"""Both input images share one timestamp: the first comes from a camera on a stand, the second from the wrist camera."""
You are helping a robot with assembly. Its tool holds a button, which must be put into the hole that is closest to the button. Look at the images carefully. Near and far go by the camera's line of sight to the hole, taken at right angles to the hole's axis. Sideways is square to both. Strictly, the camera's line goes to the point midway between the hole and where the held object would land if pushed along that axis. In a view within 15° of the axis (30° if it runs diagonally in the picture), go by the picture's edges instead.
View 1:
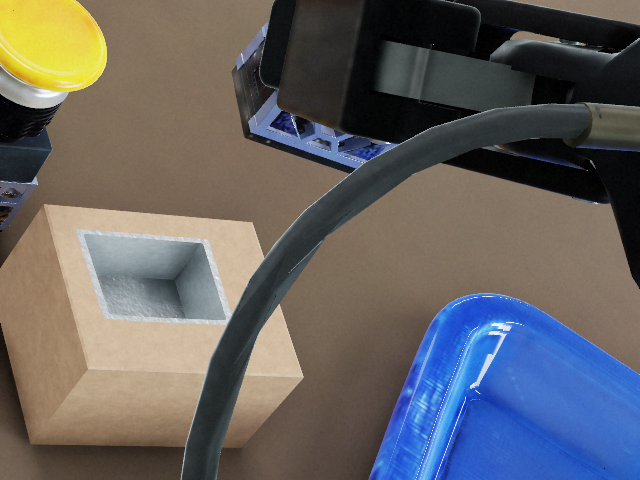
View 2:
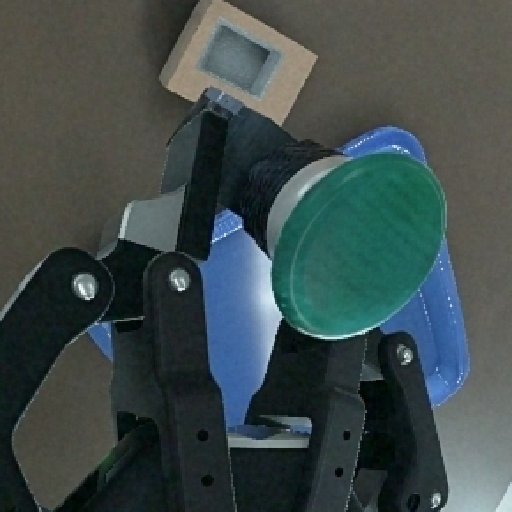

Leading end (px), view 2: [226, 145]
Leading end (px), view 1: [297, 126]
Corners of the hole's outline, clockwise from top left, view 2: [221, 20], [281, 54], [258, 98], [197, 66]
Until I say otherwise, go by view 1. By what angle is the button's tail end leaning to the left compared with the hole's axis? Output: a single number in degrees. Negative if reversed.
-2
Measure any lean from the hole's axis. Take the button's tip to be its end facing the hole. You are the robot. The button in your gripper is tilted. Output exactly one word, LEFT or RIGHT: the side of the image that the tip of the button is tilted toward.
LEFT
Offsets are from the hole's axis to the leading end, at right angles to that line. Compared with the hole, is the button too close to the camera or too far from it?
Too close
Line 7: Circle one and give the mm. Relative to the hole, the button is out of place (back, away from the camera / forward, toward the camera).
Forward, toward the camera, 37 mm
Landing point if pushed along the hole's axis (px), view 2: [178, 92]
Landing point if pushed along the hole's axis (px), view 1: [111, 365]
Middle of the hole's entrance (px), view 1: [155, 277]
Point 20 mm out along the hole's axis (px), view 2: [251, 64]
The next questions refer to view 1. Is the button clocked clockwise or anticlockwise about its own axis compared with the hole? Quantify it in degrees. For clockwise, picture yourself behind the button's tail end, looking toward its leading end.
Clockwise, 11 degrees
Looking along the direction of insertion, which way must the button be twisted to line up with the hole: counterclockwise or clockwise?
counterclockwise
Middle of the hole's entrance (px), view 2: [240, 60]
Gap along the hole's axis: 104 mm
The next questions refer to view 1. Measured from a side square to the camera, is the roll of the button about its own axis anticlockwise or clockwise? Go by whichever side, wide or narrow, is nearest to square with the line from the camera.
Anticlockwise
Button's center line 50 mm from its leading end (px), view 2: [298, 204]
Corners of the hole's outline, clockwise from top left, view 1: [83, 233], [202, 243], [227, 321], [106, 314]
